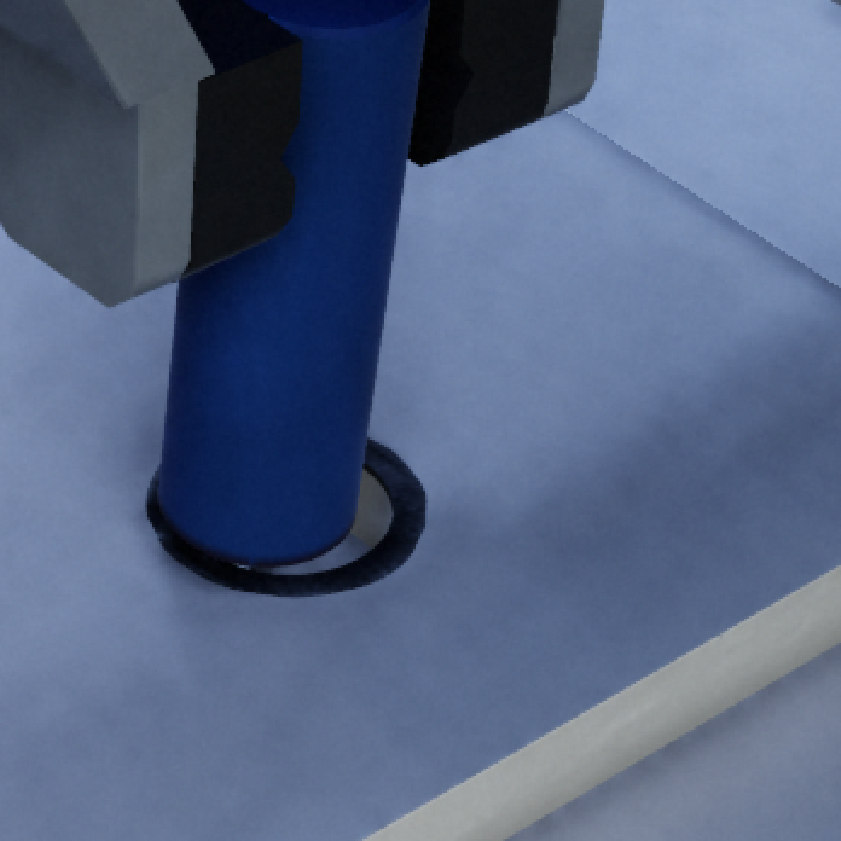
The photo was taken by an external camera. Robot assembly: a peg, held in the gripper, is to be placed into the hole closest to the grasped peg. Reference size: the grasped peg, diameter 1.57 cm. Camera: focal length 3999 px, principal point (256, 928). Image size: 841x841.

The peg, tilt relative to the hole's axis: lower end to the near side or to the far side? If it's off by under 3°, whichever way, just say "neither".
neither

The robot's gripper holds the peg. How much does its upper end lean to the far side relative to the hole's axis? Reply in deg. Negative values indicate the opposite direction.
-2

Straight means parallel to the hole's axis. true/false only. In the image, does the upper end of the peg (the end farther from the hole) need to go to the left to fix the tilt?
true

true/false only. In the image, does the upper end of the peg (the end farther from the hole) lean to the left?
false

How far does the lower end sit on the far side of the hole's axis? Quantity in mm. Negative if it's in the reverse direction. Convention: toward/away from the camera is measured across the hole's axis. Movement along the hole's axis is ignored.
-4.5
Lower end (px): (256, 505)
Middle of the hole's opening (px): (286, 505)
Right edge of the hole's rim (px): (394, 509)
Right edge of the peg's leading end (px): (356, 513)
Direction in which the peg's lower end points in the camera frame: [-0.09, 0.68, 0.72]
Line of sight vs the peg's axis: 50°
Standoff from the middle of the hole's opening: 3.5 mm
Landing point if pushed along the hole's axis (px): (255, 540)
